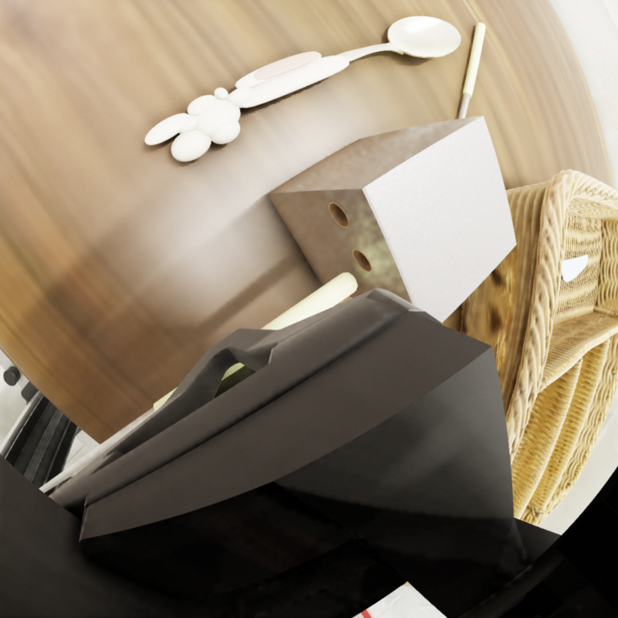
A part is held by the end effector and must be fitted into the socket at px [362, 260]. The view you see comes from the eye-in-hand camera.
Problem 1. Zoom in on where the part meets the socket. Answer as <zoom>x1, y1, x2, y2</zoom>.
<zoom>260, 210, 400, 350</zoom>
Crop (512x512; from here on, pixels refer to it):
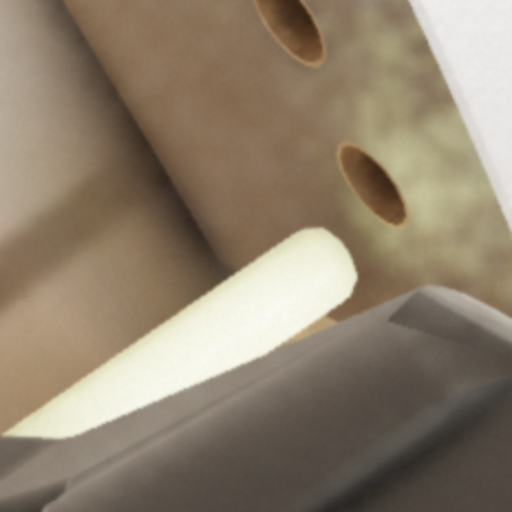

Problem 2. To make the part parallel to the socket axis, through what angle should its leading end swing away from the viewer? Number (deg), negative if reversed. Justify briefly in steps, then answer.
If it were straight, the part would be seen about 71° from end-on
It's seen about 77° from end-on
Its tail end leans 77 - 71 = 6° away from the viewer, so its leading end points toward the viewer
Answer: 6

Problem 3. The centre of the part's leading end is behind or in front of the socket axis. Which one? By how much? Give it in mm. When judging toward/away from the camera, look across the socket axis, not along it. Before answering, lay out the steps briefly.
Leading end at (343, 251), socket at (372, 185)
Gap along the axis ≈ 2.9 mm
Pushed straight in, it lands at (366, 232)
Its miss has a component of 33.1 px away from the viewer
Scale that way ≈ 4.15 px/mm
Offset = 33.1 / 4.15 = 8.0 mm
Answer: Behind, 8.0 mm

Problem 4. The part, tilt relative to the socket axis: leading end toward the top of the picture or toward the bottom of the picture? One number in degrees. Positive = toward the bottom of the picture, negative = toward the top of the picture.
4
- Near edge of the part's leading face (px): (350, 245)
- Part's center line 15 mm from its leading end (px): (203, 346)
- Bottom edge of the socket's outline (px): (402, 224)
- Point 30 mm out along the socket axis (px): (83, 410)
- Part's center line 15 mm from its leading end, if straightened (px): (212, 354)
